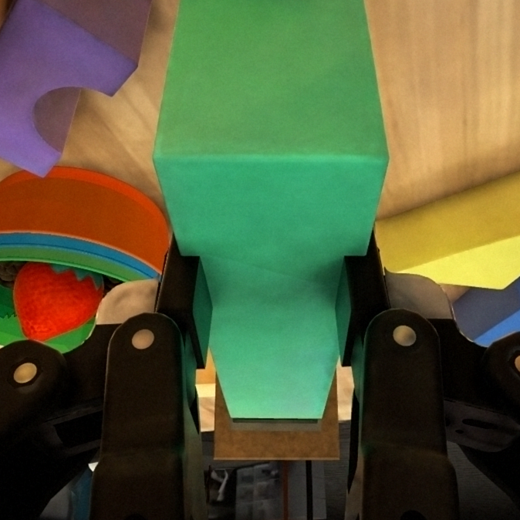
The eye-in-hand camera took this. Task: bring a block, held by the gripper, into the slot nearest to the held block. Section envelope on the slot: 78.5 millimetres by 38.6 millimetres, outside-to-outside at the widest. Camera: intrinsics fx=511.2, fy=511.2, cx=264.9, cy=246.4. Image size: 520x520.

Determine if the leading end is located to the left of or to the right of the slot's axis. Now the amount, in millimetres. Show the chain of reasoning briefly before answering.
Leading end at [275, 330], slot at [274, 335]
Gap along the axis ≈ 17.7 mm
Pushed straight in, it lands at [275, 335]
Its miss has a component of 1.0 px right
Scale that way ≈ 2.12 px/mm
Offset = 1.0 / 2.12 = 0.5 mm
Answer: Right, 0.5 mm

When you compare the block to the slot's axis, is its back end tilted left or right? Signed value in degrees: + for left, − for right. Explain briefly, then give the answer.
Leading end at [275, 330]
50 mm back along its center line: [274, 274]
If it were straight, that would be at [276, 313]
The difference has a component of 2.0 px left
At about 2.84 px/mm, that's 2.0 / 2.84 = 0.7 mm
Its back end leans asin(0.7 / 50) = 1° that way, so its leading end points right
Answer: 1

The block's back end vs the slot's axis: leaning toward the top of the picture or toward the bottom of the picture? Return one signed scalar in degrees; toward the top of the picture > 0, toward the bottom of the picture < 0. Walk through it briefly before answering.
Leading end at [275, 330]
50 mm back along its center line: [274, 274]
If it were straight, that would be at [276, 313]
The difference has a component of 40.2 px toward the top of the picture
At about 2.8 px/mm, that's 40.2 / 2.8 = 14.4 mm
Its back end leans asin(14.4 / 50) = 17° that way, so its leading end points toward the bottom of the picture
Answer: 17

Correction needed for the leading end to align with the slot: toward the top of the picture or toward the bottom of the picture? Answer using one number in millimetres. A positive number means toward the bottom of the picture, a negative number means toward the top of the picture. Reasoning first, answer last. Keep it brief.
Leading end at [275, 330], slot at [274, 335]
Gap along the axis ≈ 17.7 mm
Pushed straight in, it lands at [275, 335]
Its miss has a component of 0.3 px toward the top of the picture
Scale that way ≈ 2.13 px/mm
Offset = 0.3 / 2.13 = 0.1 mm
Answer: 0.1
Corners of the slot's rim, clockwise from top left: [235, 255], [313, 255], [317, 423], [232, 423]
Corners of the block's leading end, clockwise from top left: [237, 257], [313, 257], [321, 419], [230, 419]
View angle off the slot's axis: 6°
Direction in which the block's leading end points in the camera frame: [0.03, 0.54, 0.84]
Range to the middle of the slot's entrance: 24.5 cm
